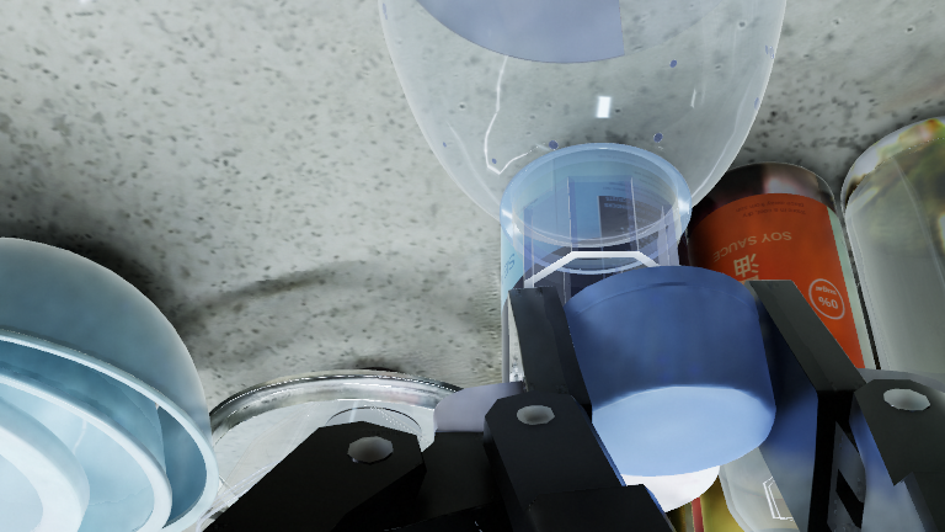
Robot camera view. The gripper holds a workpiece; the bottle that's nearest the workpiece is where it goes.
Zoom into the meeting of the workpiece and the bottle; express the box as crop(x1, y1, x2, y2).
crop(410, 40, 900, 530)
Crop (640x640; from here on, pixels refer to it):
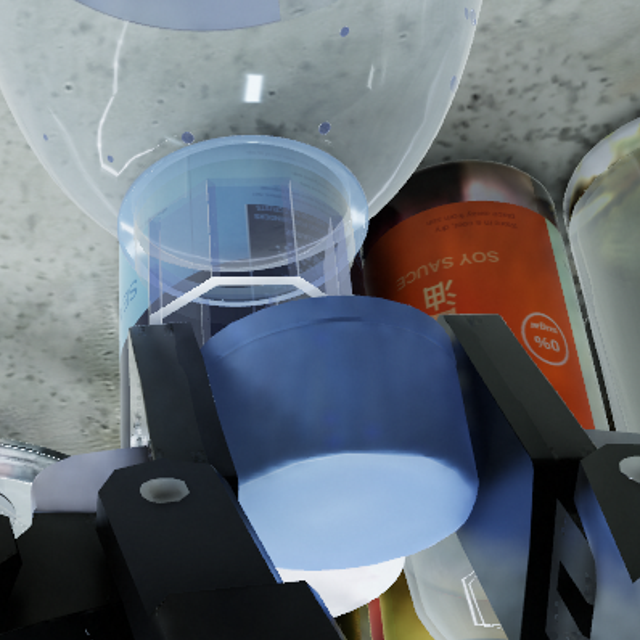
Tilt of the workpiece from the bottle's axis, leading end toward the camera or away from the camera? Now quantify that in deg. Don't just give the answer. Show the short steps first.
Leading end at [319, 369]
10 mm back along its center line: [330, 446]
If it were straight, that would be at [326, 443]
The difference has a component of 3.3 px away from the camera
At about 4.92 px/mm, that's 3.3 / 4.92 = 0.7 mm
Its tail end leans asin(0.7 / 10) = 4° that way, so its leading end points toward the camera
Final answer: toward, 4°
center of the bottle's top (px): [249, 340]
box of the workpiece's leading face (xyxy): [187, 294, 452, 435]
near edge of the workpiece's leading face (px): [315, 295]
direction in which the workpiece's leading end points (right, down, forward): [-0.03, -0.82, 0.58]
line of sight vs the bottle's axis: 53°
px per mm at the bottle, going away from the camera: 5.2
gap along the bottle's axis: 3.6 mm
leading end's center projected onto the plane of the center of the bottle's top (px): [316, 344]
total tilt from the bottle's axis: 5°
